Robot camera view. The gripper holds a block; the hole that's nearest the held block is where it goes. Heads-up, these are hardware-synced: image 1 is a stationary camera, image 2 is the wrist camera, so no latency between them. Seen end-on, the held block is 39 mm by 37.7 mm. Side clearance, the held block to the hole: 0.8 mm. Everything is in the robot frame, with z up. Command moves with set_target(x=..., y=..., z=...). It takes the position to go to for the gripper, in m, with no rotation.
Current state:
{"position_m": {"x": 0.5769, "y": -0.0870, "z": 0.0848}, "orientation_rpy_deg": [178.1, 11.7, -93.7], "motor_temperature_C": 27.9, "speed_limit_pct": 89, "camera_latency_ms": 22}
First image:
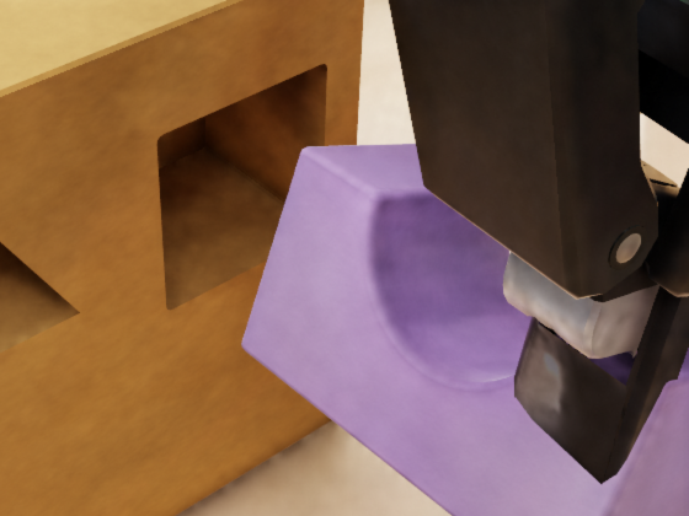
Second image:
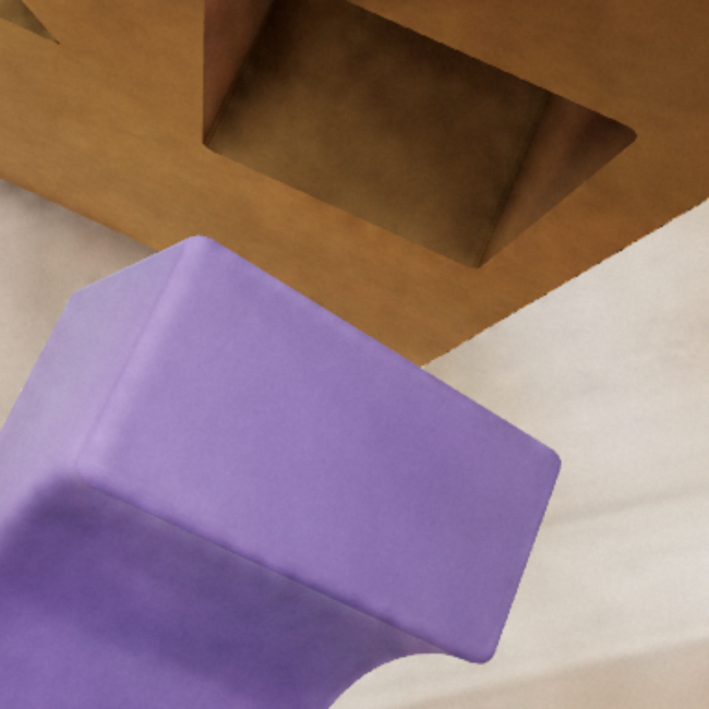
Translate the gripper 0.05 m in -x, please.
set_target(x=0.5269, y=-0.0870, z=0.0848)
